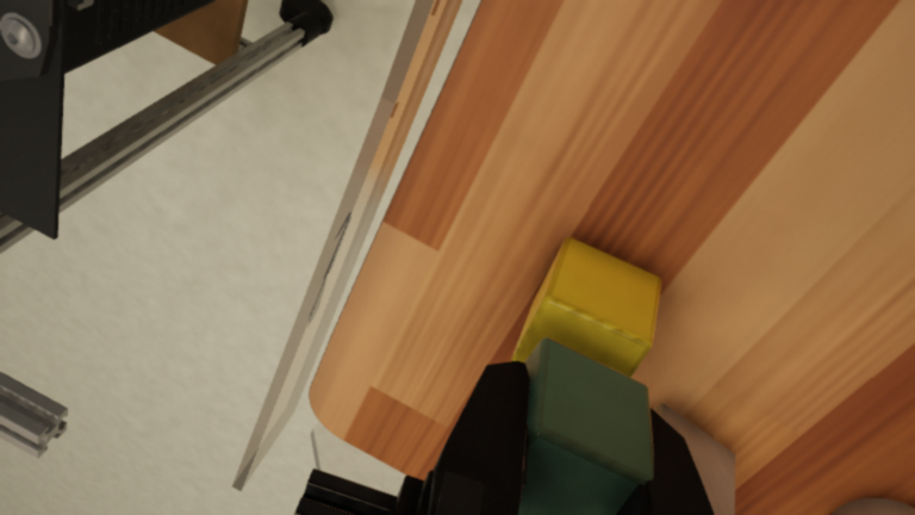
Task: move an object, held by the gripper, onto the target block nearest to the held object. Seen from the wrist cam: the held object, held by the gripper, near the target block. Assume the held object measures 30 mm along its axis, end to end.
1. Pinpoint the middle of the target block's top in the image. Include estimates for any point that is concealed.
[576, 358]

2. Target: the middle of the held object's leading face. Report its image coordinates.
[567, 395]

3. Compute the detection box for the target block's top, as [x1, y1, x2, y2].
[506, 296, 654, 416]

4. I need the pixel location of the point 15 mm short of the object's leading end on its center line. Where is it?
[563, 443]

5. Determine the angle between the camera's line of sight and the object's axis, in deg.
45 deg

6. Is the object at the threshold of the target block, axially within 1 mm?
no

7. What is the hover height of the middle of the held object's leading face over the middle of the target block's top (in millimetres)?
13.6 mm

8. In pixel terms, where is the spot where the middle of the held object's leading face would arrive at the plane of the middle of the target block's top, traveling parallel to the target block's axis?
[577, 358]

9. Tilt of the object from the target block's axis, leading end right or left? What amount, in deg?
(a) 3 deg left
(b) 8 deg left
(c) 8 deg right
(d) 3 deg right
b

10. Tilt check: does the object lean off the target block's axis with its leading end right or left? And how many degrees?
left, 8 deg

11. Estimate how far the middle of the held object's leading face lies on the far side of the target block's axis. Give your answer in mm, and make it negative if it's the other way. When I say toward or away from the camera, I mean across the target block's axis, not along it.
-0.3

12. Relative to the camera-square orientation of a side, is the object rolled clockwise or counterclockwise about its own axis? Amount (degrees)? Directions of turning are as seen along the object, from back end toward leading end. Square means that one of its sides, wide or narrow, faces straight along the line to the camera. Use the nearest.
clockwise, 27 deg

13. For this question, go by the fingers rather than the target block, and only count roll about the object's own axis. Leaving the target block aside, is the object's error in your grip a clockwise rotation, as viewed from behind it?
Yes

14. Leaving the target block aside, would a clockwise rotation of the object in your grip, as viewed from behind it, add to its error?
Yes

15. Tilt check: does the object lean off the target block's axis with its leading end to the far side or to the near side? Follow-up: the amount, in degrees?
far side, 1 deg

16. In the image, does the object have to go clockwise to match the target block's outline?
No.

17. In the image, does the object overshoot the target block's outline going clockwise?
Yes.
